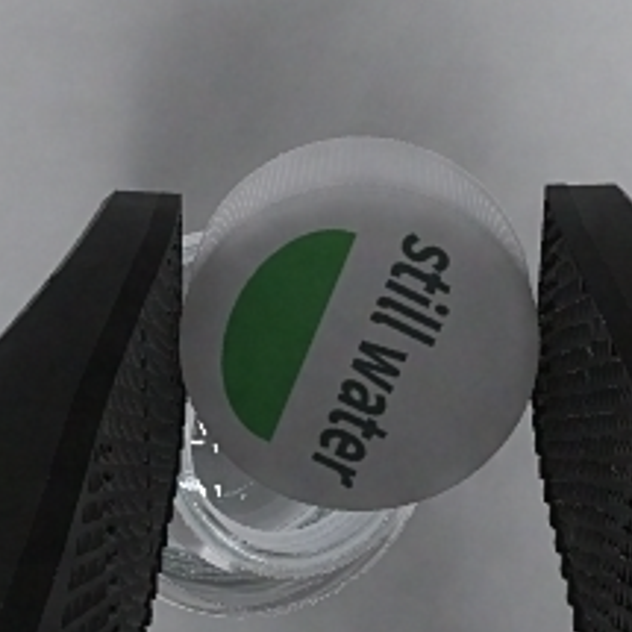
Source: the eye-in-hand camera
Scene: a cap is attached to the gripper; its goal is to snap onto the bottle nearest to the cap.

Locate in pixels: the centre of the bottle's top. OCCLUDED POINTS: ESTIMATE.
(296, 443)
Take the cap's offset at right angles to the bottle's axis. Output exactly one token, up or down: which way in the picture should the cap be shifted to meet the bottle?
down
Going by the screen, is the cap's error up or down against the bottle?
The error is up on the screen.
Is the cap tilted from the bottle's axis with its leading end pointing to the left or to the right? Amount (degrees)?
Right, 8°
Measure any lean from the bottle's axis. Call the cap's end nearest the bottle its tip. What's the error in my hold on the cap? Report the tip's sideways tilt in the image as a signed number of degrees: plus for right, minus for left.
8°
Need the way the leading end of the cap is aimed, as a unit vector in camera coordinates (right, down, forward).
[-0.01, -0.25, 0.97]
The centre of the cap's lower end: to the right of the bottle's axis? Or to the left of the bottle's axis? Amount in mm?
Right, 3.6 mm
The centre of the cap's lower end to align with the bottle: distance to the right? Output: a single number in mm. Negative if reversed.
-3.6
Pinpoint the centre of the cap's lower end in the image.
(360, 297)
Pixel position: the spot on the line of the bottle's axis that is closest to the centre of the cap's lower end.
(320, 455)
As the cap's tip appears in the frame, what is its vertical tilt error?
Tip tilted up
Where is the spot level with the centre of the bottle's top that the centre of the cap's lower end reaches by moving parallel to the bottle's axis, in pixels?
(332, 304)
